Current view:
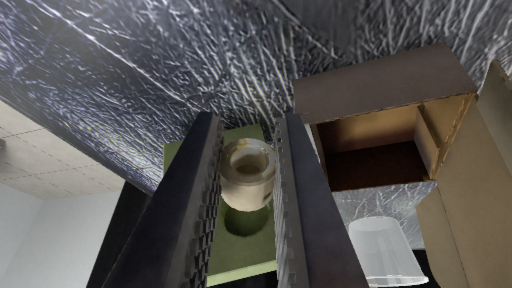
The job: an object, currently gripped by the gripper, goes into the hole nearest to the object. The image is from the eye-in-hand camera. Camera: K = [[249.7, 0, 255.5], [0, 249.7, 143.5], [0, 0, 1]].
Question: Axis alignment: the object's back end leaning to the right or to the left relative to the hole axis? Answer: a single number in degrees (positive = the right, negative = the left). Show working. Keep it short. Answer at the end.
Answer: Leading end at (247, 188)
10 mm back along its center line: (247, 171)
If it were straight, that would be at (243, 174)
The difference has a component of 5.0 px to the right
At about 3.08 px/mm, that's 5.0 / 3.08 = 1.6 mm
Its back end leans asin(1.6 / 10) = 9° that way, so its leading end points to the left
Final answer: 9
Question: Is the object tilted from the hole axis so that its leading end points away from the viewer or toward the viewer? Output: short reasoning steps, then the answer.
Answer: Leading end at (247, 188)
10 mm back along its center line: (247, 171)
If it were straight, that would be at (243, 174)
The difference has a component of 2.0 px away from the viewer
At about 2.68 px/mm, that's 2.0 / 2.68 = 0.7 mm
Its back end leans asin(0.7 / 10) = 4° that way, so its leading end points toward the viewer
Final answer: toward
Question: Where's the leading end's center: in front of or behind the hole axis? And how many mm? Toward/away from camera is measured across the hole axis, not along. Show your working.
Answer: Leading end at (247, 188), hole at (244, 210)
Gap along the axis ≈ 29.6 mm
Pushed straight in, it lands at (255, 216)
Its miss has a component of 9.0 px toward the viewer
Scale that way ≈ 2.11 px/mm
Offset = 9.0 / 2.11 = 4.3 mm
Final answer: in front, 4.3 mm
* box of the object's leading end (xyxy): [220, 166, 273, 212]
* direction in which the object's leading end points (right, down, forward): [-0.03, 0.68, 0.74]
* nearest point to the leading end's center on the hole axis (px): (233, 181)
